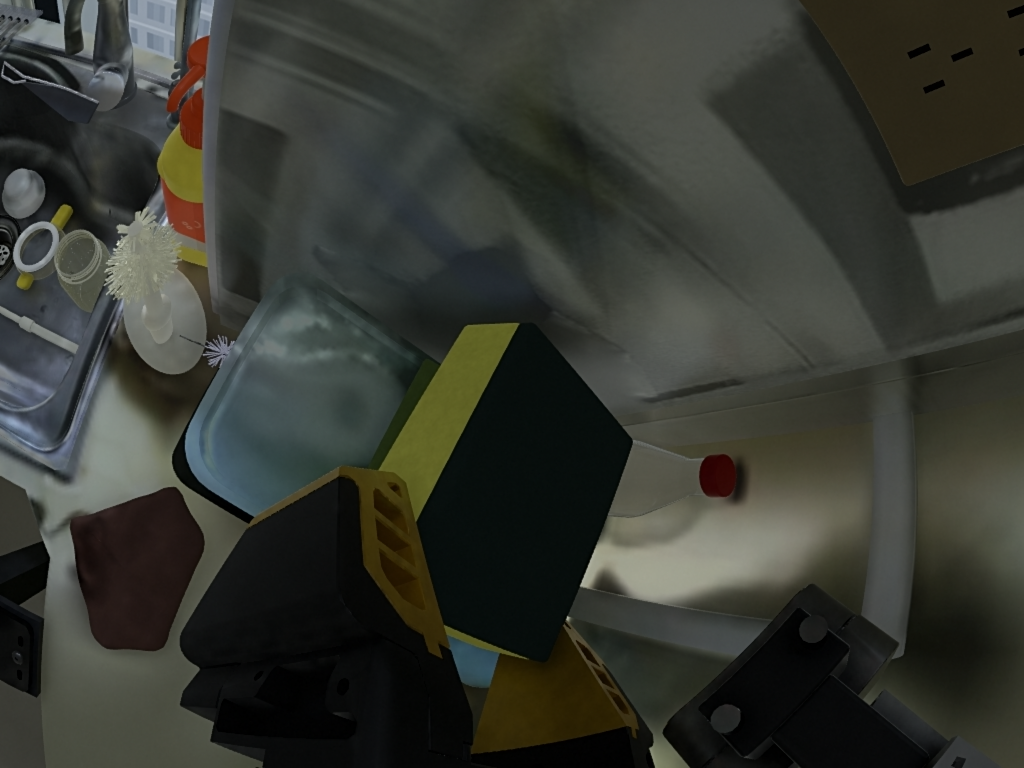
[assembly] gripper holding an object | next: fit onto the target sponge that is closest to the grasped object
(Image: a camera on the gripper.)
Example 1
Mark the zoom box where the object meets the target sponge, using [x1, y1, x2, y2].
[180, 230, 700, 750]
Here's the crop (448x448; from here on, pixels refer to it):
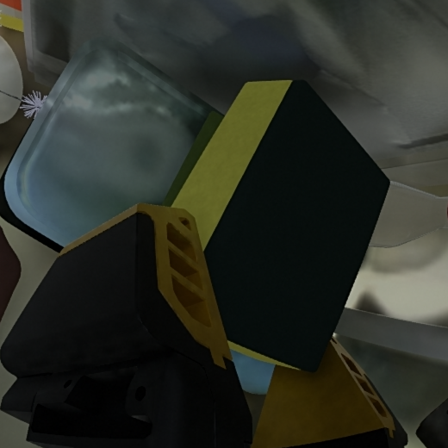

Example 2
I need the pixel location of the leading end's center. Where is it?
(258, 225)

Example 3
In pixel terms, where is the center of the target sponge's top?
(232, 223)

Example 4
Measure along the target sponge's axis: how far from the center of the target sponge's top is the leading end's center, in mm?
48.6 mm

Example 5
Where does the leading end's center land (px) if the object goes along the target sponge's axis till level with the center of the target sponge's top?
(213, 222)

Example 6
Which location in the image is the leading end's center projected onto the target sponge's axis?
(281, 226)

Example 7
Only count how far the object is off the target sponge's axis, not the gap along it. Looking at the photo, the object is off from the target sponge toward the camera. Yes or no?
Yes

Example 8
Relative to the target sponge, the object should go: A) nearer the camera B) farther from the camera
B

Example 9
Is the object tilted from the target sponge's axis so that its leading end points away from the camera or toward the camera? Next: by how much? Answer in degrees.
Toward, 14.4°

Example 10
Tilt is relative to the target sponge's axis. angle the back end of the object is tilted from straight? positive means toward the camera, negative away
-14.4°
